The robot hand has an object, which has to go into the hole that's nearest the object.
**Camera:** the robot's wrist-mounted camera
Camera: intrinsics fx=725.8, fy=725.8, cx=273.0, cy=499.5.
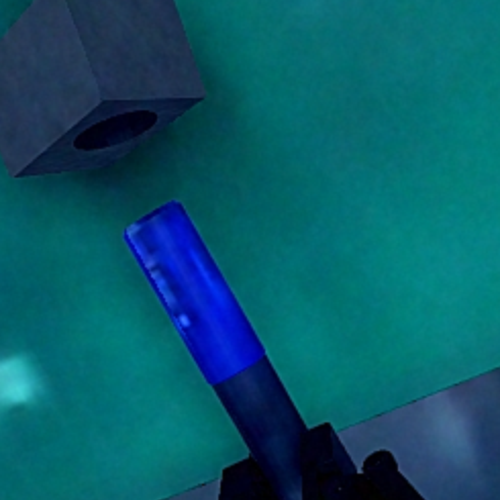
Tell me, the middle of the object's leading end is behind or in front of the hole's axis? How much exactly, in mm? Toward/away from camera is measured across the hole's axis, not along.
behind, 2.0 mm

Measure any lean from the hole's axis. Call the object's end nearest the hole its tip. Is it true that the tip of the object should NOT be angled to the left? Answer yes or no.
yes

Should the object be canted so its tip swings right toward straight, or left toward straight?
Right

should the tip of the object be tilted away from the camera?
yes
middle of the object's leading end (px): (149, 215)
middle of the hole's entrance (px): (116, 131)
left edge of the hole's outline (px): (74, 146)
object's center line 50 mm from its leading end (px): (251, 392)
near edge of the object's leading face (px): (149, 212)
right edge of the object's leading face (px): (178, 197)
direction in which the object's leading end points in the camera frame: [-0.49, -0.81, -0.33]
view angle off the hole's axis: 74°
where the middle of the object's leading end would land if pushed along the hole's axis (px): (118, 133)
